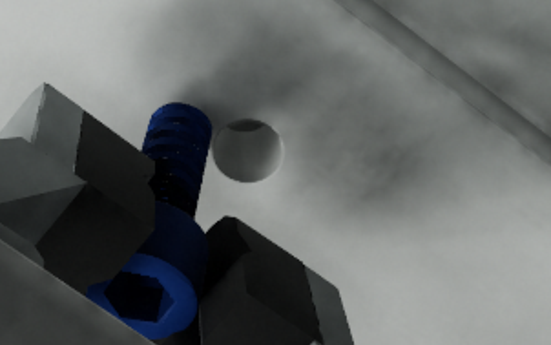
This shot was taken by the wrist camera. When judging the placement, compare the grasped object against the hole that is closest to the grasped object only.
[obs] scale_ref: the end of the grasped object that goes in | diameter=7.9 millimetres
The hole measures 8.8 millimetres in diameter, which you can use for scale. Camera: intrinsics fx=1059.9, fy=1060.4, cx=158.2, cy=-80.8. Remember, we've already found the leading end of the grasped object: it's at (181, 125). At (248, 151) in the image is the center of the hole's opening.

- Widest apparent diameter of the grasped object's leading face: 64 px
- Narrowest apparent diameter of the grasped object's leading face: 50 px
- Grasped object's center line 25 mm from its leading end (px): (143, 277)
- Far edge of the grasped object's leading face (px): (182, 150)
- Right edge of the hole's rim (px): (283, 151)
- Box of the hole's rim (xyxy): [213, 120, 282, 182]
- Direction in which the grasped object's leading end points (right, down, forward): [0.17, -0.46, 0.87]
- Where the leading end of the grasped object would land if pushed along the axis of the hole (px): (181, 117)

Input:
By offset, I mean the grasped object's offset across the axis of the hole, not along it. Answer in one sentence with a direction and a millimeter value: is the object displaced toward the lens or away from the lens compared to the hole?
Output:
It is displaced 4.8 mm toward the lens.

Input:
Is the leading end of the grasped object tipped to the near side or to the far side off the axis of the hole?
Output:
Near side

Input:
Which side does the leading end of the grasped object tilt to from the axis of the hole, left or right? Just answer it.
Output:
Right

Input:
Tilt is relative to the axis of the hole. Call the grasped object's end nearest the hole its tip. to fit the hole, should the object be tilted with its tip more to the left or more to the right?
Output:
left
